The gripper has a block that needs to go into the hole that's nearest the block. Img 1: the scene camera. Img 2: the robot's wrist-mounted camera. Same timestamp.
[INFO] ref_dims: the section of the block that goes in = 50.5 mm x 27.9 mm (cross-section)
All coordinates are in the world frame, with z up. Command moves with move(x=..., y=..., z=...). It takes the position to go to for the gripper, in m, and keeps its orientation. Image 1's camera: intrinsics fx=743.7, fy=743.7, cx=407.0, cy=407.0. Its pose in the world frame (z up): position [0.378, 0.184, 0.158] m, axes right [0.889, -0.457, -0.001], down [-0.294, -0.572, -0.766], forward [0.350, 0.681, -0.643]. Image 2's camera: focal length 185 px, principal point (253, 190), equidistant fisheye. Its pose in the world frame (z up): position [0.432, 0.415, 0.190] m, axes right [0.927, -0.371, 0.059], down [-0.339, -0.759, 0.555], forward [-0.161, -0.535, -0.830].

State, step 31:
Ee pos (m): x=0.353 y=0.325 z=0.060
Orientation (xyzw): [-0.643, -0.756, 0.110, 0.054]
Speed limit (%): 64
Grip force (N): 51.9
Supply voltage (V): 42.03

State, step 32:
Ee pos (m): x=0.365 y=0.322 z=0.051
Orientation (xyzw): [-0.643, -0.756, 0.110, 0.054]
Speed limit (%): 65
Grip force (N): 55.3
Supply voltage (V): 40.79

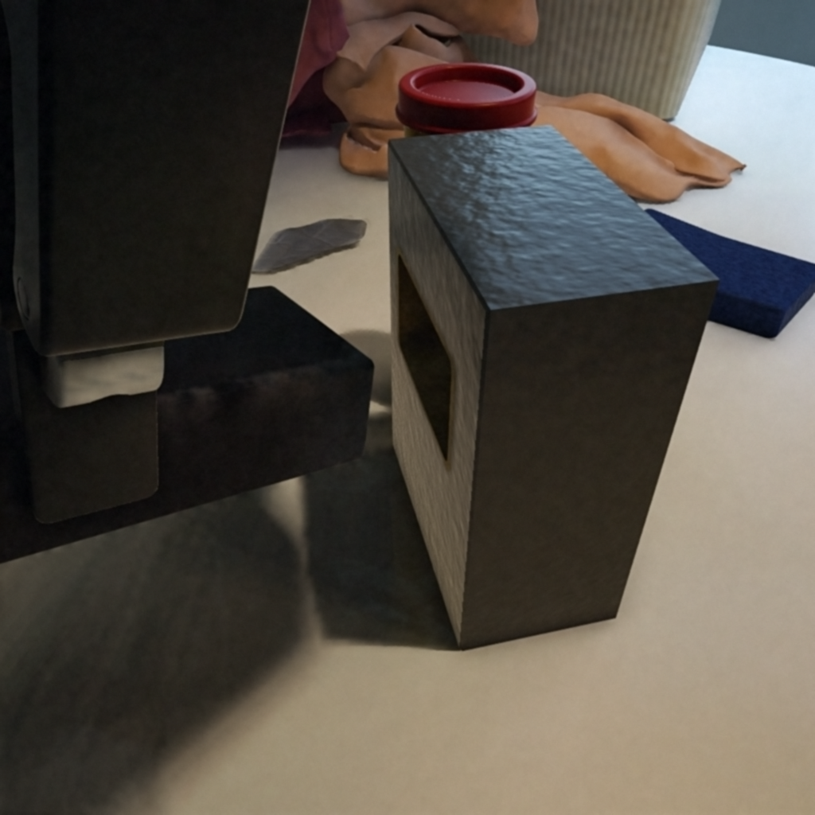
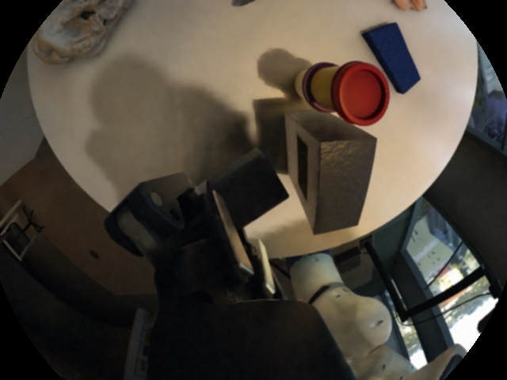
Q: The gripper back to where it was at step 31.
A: move(x=0.353, y=0.325, z=0.060)
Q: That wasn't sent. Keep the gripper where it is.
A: move(x=0.365, y=0.322, z=0.051)
